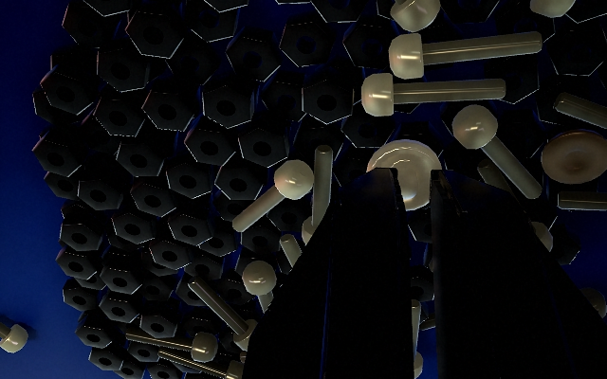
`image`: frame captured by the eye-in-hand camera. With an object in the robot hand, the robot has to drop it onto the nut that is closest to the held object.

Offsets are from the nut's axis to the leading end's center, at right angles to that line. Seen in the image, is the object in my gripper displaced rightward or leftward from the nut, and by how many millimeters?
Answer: Leftward, 2 mm
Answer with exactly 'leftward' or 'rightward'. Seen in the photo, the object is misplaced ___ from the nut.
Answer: leftward
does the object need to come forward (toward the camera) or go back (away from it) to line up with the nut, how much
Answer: forward, 1 mm
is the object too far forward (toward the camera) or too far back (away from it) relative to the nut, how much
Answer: too far back, 1 mm
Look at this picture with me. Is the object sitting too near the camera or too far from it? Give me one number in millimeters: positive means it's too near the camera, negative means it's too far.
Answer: -1 mm
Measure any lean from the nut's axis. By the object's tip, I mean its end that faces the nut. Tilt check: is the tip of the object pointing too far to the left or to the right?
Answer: left
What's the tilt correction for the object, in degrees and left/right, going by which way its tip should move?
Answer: 5° right
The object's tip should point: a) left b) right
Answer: b
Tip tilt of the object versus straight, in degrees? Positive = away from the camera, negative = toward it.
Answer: +14°
